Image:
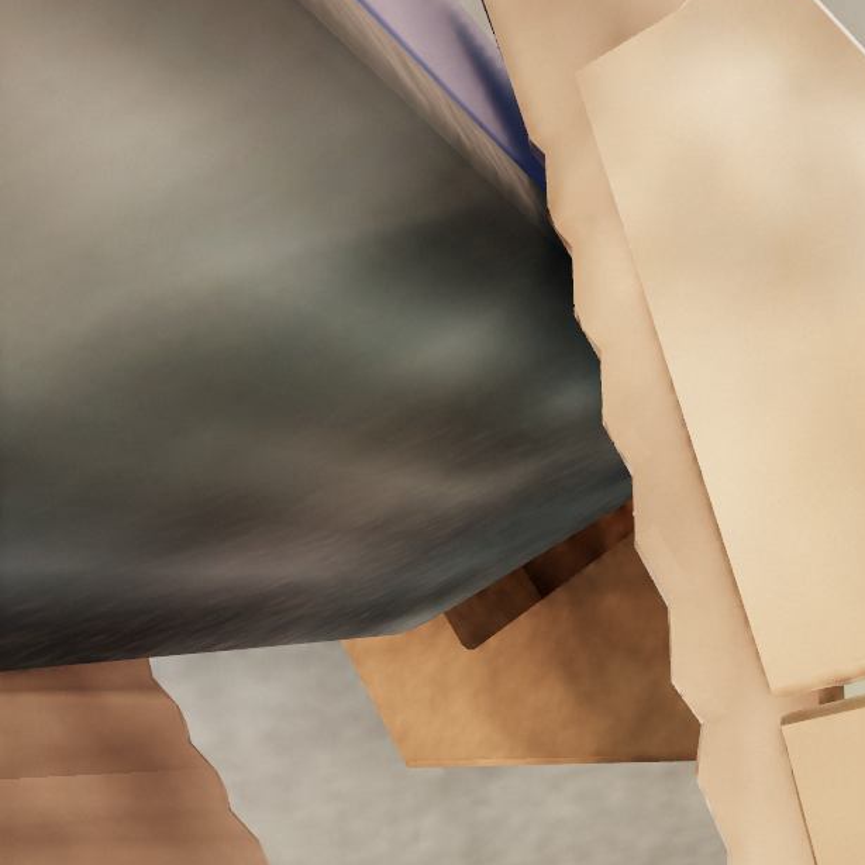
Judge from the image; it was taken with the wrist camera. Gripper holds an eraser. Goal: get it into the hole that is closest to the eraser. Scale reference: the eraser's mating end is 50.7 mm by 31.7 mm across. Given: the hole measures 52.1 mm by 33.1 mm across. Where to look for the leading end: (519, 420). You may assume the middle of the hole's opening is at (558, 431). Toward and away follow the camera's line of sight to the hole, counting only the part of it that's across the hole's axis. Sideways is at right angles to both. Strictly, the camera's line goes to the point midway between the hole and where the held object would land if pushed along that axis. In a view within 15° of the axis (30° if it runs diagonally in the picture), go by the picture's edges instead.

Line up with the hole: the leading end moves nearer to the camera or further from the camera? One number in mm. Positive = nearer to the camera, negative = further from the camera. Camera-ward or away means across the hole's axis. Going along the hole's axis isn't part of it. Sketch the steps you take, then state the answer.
Leading end at (519, 420), hole at (558, 431)
Gap along the axis ≈ 8.5 mm
Pushed straight in, it lands at (545, 432)
Its miss has a component of 11.1 px further from the camera
Scale that way ≈ 7.12 px/mm
Offset = 11.1 / 7.12 = 1.6 mm
Answer: 1.6
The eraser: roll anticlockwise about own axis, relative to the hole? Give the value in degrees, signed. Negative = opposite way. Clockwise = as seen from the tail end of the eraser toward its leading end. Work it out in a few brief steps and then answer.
Across its leading end, its midline runs from (364, 519) to (687, 313)
Matched to the hole, that would run from (372, 534) to (676, 297)
So it's rolled about 6° clockwise
Answer: -6
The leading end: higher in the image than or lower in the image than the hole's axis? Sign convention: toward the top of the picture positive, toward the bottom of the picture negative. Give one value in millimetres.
-0.8
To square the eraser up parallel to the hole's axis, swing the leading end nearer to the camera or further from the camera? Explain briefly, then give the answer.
If it were straight, the eraser would be seen about 26° from end-on
It's seen about 22° from end-on
Its tail end leans 26 - 22 = 4° nearer to the camera, so its leading end points further from the camera
Answer: nearer
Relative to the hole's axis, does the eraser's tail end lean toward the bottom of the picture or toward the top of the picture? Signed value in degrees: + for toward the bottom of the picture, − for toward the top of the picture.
1
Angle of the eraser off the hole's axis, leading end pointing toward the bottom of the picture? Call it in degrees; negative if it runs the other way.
-1
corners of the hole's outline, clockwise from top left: (350, 450), (648, 209), (801, 407), (466, 655)
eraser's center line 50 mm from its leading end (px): (295, 331)
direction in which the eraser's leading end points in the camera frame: [0.34, 0.14, 0.93]
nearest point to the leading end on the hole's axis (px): (532, 419)
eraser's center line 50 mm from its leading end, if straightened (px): (275, 308)
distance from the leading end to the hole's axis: 1.8 mm
